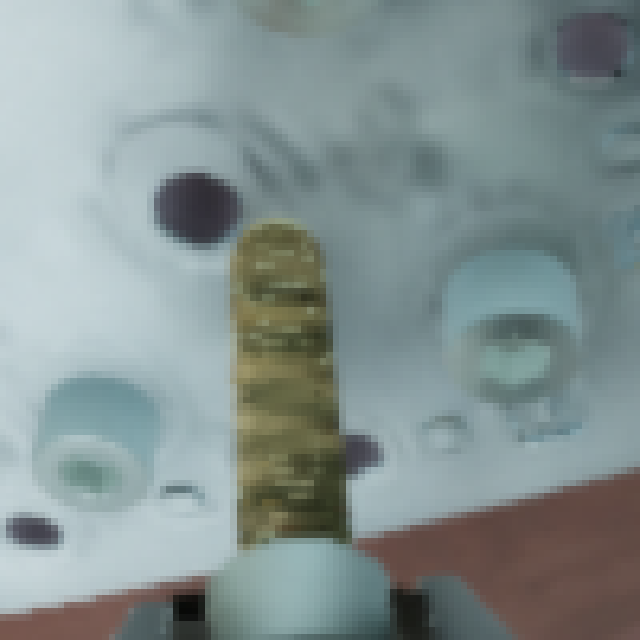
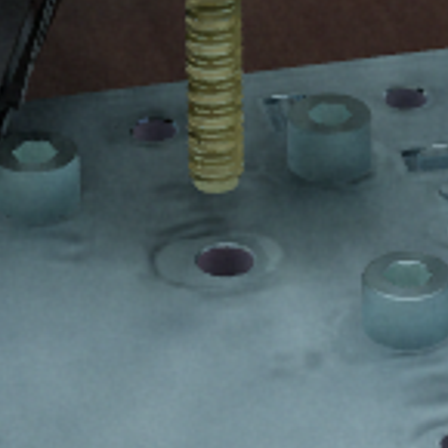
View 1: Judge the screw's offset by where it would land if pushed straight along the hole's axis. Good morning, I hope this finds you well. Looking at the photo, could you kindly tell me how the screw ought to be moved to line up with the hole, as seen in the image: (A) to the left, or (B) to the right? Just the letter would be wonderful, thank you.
A

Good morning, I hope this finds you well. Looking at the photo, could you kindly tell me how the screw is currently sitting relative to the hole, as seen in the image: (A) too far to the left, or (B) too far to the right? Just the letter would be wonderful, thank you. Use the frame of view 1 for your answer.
B

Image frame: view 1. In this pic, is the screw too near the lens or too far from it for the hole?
Too near

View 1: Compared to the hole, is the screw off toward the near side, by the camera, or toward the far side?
Toward the near side, 4.2 mm.

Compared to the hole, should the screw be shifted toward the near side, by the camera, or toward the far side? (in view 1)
Toward the far side, 4.2 mm.

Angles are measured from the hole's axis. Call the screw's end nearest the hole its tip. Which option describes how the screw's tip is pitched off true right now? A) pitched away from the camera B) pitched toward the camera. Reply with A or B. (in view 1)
A

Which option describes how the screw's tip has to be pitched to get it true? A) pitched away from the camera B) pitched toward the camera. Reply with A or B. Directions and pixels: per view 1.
B

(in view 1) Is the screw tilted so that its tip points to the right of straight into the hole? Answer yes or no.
no
